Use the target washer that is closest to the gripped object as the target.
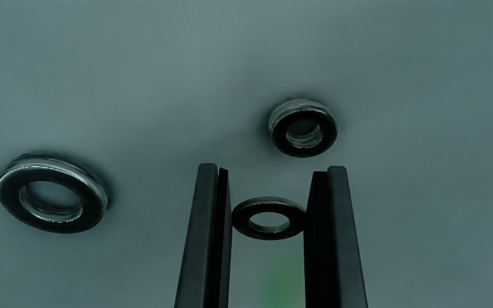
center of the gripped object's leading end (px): (269, 216)
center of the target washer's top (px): (304, 134)
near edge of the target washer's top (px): (303, 108)
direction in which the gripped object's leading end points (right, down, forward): [0.04, -0.79, 0.61]
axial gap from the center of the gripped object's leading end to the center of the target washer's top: 27.7 mm
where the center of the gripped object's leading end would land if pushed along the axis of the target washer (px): (268, 144)
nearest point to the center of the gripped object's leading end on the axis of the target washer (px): (310, 206)

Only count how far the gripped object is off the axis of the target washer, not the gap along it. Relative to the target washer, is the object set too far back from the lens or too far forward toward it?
Too far back from the lens, 3.3 mm.

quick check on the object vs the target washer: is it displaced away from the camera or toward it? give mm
away from the camera, 3.3 mm

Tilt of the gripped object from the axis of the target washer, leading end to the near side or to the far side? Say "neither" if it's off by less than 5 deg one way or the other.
near side

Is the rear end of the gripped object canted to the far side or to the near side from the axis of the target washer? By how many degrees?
9 deg to the far side
